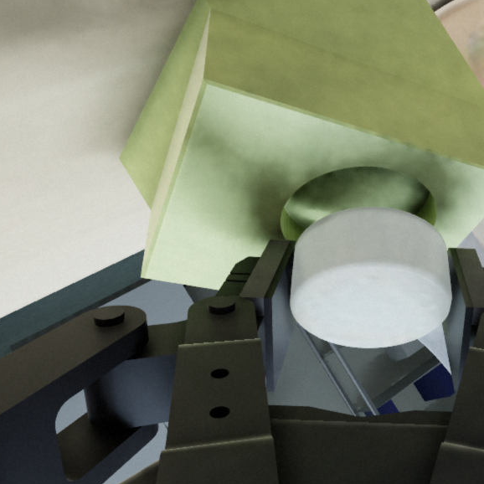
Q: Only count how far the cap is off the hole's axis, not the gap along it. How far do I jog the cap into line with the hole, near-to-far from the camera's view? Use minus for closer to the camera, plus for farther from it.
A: -3.8 mm
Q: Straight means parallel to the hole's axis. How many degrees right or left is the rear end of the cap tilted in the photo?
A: 5° left.
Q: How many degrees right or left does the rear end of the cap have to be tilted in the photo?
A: 5° right.
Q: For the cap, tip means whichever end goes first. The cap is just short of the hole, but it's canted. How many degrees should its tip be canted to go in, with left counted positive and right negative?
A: +5°
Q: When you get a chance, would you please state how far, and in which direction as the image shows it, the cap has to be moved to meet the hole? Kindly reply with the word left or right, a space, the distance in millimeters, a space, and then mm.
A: left 1.9 mm
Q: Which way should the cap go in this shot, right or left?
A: It should go left.
